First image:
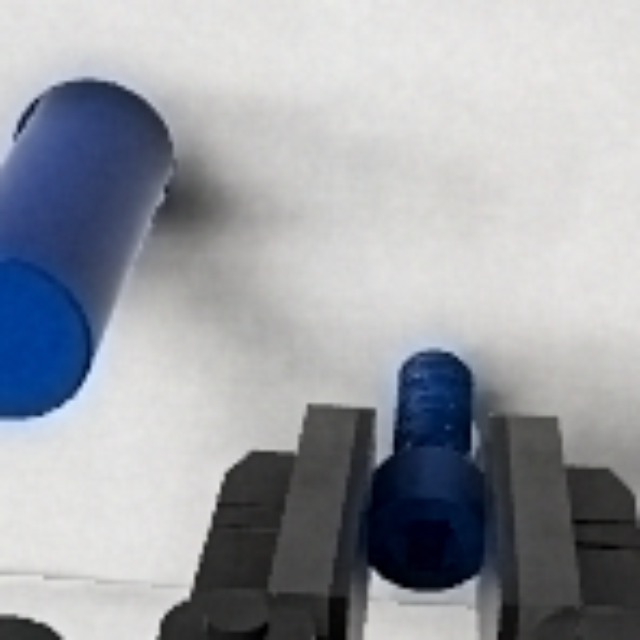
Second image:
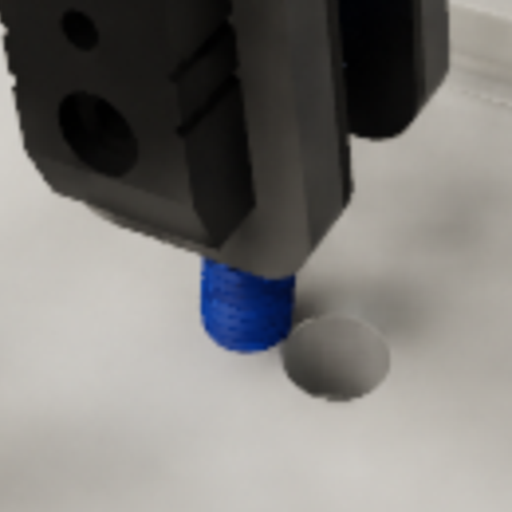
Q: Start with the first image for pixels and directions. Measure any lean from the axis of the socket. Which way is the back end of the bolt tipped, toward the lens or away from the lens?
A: Away from the lens

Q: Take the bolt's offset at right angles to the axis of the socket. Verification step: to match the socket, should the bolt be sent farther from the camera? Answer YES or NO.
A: YES

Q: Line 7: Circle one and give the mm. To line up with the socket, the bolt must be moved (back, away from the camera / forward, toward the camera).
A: Back, away from the camera, 8.4 mm
